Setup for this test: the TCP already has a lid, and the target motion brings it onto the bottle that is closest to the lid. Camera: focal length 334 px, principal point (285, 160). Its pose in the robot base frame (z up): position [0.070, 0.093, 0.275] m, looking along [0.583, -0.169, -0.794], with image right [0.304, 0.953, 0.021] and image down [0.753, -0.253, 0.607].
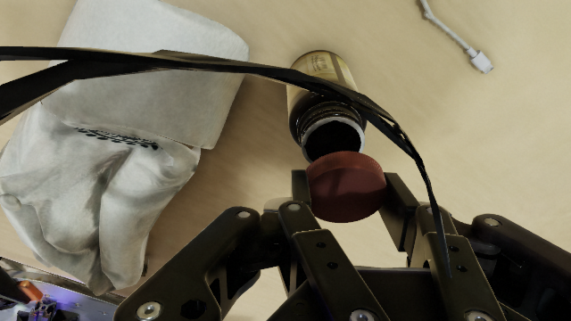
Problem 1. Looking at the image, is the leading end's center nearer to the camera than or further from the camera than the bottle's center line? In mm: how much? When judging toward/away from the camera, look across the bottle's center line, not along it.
6.7 mm further

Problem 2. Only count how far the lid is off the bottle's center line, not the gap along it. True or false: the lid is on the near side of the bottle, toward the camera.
False

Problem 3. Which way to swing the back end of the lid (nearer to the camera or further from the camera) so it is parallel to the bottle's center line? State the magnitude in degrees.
4° nearer

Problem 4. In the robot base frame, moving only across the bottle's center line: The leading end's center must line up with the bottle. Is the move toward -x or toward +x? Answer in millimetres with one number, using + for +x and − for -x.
-6.7

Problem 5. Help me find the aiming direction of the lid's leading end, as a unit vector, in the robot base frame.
[-0.07, 0.06, -1.00]

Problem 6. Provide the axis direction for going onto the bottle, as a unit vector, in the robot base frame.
[0.00, 0.00, -1.00]

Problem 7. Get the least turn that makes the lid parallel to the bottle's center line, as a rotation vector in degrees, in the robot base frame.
[-3, -4, 0]
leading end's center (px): (342, 181)
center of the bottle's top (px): (333, 145)
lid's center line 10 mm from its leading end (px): (344, 196)
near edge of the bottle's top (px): (326, 118)

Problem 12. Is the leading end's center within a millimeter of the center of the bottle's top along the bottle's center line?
no
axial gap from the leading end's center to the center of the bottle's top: 23.0 mm
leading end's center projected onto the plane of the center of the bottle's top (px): (335, 154)
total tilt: 5°
